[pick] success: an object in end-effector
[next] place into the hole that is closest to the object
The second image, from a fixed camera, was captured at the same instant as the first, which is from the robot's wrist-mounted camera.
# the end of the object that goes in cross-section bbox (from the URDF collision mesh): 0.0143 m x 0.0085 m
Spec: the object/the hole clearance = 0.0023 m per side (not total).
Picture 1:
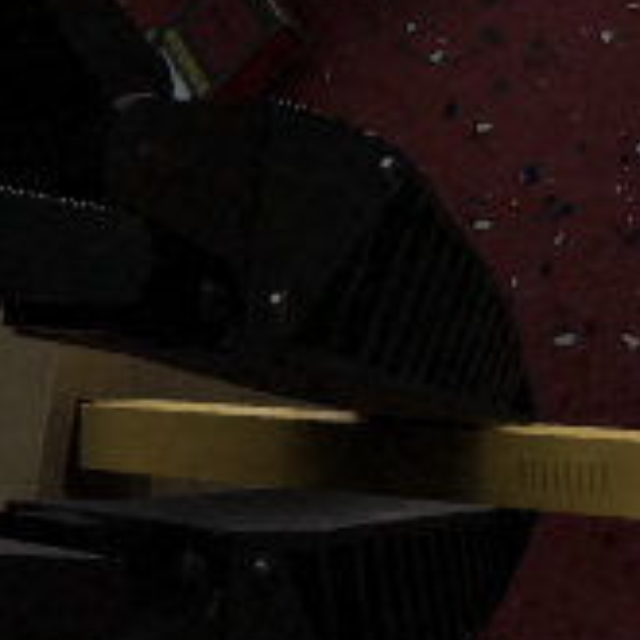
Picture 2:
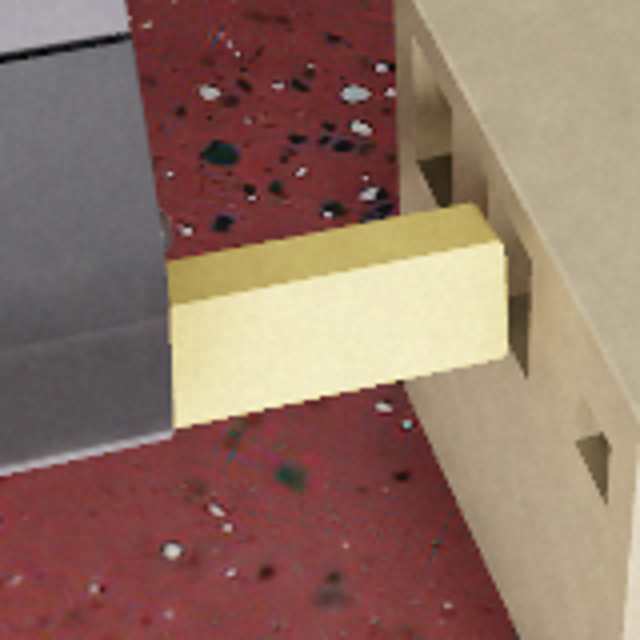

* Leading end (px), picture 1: (112,433)
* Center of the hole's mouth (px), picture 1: (112,457)
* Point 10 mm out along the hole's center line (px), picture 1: (165,460)
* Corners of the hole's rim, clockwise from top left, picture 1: (77,396), (159,423), (146,514), (62,493)
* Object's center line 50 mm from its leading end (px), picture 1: (405,455)
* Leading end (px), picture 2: (492,279)
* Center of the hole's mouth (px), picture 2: (508,282)
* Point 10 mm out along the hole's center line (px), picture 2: (420,304)
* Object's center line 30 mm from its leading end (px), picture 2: (214,336)
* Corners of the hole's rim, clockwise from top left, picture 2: (488,177), (531,261), (528,383), (486,301)
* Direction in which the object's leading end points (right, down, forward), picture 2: [0.93, -0.22, 0.30]
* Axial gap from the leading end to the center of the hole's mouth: 0.0028 m
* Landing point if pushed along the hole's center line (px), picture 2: (517,273)
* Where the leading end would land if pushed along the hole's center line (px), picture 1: (97,432)

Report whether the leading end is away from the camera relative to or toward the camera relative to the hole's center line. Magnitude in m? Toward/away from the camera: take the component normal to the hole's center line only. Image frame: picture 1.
Toward, 0.0036 m

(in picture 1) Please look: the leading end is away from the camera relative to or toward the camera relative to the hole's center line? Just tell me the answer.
Toward

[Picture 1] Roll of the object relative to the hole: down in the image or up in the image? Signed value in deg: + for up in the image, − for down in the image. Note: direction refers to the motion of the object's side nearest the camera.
-14

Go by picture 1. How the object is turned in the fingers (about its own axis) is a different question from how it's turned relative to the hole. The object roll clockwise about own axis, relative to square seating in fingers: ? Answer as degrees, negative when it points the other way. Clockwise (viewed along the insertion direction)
-6

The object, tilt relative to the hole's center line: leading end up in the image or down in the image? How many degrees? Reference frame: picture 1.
Up, 1°

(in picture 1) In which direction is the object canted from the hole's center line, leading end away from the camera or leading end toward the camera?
Away

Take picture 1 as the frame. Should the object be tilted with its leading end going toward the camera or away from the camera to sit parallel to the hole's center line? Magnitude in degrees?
Toward, 2°
